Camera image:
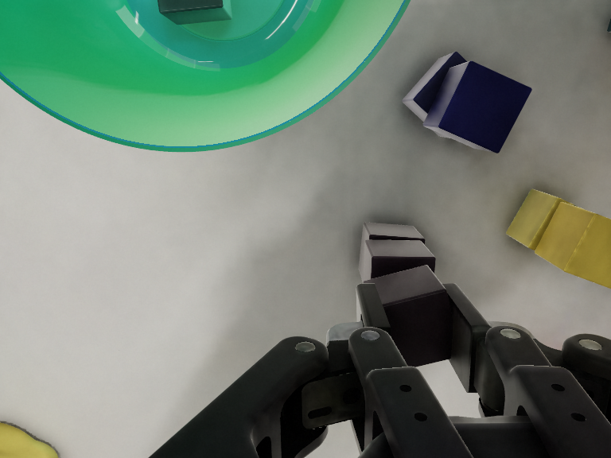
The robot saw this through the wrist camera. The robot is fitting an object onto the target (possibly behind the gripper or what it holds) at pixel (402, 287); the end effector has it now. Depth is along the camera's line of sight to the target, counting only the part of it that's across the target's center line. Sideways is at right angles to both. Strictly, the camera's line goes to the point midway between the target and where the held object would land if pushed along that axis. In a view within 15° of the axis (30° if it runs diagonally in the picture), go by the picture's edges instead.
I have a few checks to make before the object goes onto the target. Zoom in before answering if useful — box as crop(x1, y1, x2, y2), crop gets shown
crop(340, 230, 460, 350)
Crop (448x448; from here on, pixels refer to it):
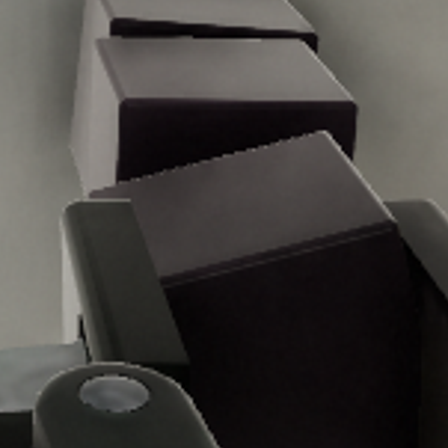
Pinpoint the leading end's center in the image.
[231, 270]
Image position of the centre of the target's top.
[233, 213]
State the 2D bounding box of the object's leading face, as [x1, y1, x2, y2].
[83, 127, 376, 406]
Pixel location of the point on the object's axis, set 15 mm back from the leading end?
[262, 333]
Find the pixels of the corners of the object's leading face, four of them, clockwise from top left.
[83, 189], [327, 127], [376, 349], [140, 406]
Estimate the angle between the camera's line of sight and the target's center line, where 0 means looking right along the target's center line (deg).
25
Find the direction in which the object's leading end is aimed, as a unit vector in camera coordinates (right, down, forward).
[0.01, -0.24, 0.97]
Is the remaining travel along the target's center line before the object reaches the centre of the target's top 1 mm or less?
No
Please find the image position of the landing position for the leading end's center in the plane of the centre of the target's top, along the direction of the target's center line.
[217, 239]
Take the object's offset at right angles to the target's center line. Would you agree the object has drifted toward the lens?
No
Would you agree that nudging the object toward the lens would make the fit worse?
No
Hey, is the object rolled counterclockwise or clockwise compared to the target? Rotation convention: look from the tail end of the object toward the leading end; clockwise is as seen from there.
Counterclockwise
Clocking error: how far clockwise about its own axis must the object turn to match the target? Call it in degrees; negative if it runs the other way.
+16
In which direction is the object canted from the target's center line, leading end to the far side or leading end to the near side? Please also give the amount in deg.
0°
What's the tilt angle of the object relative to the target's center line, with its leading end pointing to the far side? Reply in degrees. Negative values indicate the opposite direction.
0
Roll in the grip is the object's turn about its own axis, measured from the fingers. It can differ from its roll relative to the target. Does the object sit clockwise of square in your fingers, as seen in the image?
No
